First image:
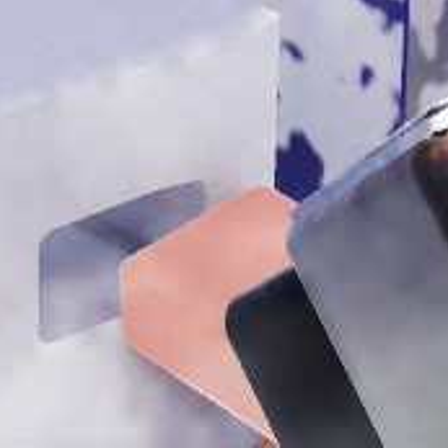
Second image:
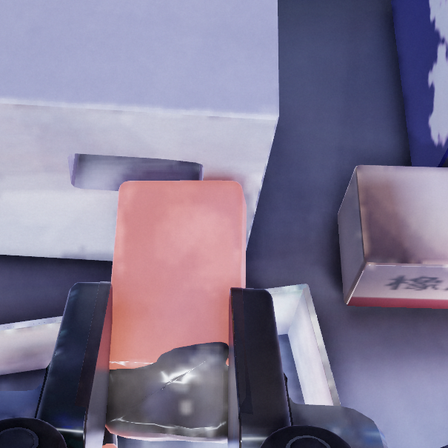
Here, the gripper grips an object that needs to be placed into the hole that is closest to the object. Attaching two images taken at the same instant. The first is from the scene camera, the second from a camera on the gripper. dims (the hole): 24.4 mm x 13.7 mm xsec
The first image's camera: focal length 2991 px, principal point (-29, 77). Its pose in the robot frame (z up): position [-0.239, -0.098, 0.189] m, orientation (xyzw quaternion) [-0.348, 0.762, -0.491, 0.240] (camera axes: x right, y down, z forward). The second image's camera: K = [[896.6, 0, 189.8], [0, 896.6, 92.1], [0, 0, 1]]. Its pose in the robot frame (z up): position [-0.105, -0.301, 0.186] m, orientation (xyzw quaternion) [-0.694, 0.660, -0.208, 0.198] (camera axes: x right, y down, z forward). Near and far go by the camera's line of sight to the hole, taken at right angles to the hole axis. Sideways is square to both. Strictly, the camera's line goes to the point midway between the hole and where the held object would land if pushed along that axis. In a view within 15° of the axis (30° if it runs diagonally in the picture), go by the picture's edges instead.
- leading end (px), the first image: (189, 255)
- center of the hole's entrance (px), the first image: (123, 259)
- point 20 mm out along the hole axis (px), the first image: (256, 325)
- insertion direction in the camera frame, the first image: [-0.64, -0.29, 0.71]
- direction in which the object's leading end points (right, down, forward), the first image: [-0.64, -0.40, 0.65]
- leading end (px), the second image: (183, 188)
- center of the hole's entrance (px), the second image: (136, 175)
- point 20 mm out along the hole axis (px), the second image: (127, 279)
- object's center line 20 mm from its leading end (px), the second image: (178, 296)
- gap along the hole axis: 1.0 mm
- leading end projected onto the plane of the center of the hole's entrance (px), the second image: (184, 183)
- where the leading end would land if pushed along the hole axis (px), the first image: (183, 252)

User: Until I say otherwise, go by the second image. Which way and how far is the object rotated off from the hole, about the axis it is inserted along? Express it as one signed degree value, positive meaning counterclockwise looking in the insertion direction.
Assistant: +10°

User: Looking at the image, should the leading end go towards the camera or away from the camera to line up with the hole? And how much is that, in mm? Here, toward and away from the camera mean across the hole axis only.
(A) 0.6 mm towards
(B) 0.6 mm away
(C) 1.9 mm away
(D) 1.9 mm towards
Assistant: D

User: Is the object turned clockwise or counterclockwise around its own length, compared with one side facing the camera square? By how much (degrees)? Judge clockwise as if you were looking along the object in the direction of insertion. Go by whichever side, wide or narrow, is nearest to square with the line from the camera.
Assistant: 9° counterclockwise

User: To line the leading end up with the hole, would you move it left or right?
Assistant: left

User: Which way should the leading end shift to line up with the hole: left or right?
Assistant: left

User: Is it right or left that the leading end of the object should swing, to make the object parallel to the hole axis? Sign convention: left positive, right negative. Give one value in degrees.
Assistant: 0

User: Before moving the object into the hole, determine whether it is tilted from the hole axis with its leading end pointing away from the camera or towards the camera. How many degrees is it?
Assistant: 7° towards

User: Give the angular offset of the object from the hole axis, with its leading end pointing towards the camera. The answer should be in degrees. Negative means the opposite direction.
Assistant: +7

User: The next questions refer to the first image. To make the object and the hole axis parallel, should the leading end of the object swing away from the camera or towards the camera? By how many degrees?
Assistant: 4° away
